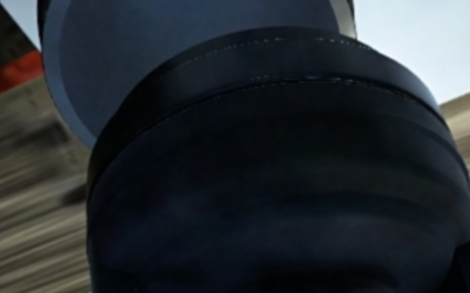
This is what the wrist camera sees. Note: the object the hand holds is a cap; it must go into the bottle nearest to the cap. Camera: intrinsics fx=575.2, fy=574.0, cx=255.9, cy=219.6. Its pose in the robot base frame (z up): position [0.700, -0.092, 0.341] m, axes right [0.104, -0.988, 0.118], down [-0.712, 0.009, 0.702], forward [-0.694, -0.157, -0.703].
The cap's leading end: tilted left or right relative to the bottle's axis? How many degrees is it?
Left, 1.0°

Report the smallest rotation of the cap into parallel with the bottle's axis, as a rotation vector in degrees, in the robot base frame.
[-3, 10, 0]

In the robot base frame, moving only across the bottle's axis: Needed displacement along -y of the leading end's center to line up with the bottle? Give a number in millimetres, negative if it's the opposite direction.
-12.0

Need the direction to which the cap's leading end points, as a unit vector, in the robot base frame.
[0.17, 0.05, -0.98]

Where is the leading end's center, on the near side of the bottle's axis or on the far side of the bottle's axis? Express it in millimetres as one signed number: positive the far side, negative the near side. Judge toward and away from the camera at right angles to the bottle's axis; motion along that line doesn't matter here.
7.1

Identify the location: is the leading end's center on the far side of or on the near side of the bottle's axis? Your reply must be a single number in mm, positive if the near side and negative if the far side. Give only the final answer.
-7.1

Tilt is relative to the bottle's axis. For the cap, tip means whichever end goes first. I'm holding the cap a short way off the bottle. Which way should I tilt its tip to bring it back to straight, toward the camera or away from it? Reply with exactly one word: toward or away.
away
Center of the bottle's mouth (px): (204, 73)
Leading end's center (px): (263, 155)
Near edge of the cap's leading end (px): (250, 29)
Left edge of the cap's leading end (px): (112, 181)
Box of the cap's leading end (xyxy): [106, 27, 413, 240]
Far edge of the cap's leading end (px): (271, 237)
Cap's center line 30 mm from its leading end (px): (287, 268)
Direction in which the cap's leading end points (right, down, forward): [-0.15, -0.81, 0.57]
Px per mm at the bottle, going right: 4.0
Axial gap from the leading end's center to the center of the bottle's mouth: 27.1 mm
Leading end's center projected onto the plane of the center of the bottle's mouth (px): (250, 91)
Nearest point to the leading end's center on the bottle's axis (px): (211, 138)
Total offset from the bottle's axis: 12.9 mm
